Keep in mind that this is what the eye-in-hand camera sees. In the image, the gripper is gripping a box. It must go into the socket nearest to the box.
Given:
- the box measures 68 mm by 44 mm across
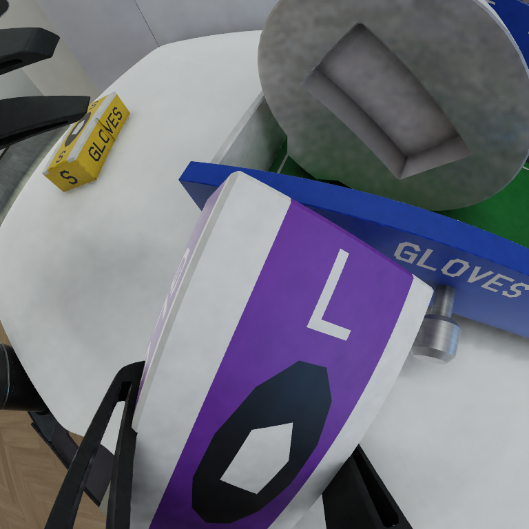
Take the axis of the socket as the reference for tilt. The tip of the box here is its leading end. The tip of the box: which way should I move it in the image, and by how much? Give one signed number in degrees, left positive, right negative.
-6°
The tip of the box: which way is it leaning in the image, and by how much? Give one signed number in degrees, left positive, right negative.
6°
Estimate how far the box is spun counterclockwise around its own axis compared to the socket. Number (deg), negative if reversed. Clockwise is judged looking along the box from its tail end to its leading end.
-1
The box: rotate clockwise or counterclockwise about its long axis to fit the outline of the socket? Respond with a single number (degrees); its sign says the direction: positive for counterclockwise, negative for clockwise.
1
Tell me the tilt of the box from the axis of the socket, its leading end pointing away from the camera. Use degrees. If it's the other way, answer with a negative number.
-13
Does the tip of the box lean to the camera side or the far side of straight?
It leans to the camera side, by 13°.
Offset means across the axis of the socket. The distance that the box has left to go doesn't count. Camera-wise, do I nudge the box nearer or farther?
nearer
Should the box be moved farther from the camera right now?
No
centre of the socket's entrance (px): (386, 112)
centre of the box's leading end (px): (319, 238)
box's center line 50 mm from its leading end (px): (254, 384)
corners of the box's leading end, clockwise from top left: (235, 166), (436, 289), (354, 271), (208, 196)
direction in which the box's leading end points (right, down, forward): [0.40, -0.92, 0.03]
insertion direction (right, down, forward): [0.51, -0.83, 0.23]
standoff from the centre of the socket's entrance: 66 mm
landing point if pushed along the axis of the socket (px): (382, 118)
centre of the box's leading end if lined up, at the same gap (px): (323, 234)
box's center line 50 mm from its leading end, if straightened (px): (233, 386)
